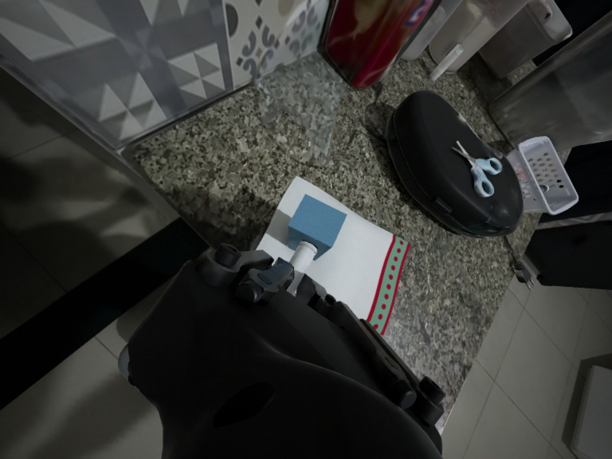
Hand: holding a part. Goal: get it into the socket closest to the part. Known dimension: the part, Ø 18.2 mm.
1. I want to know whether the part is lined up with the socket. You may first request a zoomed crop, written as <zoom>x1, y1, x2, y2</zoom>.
<zoom>260, 210, 360, 310</zoom>
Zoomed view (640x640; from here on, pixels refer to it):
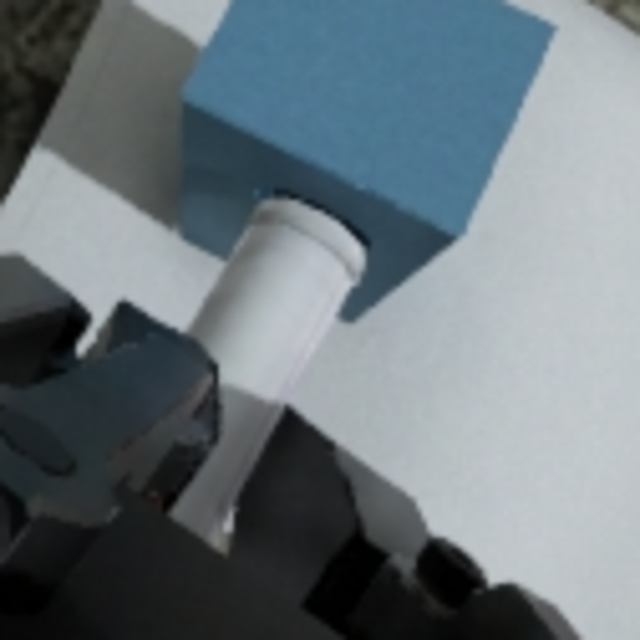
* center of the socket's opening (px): (313, 219)
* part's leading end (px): (312, 233)
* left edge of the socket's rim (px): (255, 190)
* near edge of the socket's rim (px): (319, 205)
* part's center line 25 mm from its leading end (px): (229, 381)
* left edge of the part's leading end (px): (258, 203)
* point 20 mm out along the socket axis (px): (253, 339)
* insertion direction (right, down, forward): [0.44, -0.85, 0.29]
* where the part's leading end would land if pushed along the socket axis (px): (320, 216)
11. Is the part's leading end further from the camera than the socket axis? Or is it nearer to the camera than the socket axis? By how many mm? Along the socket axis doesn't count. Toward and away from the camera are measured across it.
Can't tell exactly from this view: somewhere between 9.0 mm nearer and 5.0 mm further. I'd look again from closer, or from another side.
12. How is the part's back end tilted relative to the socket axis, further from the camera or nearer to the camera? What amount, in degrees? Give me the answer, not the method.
nearer, 10°
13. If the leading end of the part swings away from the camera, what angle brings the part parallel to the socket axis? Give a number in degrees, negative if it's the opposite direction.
-10
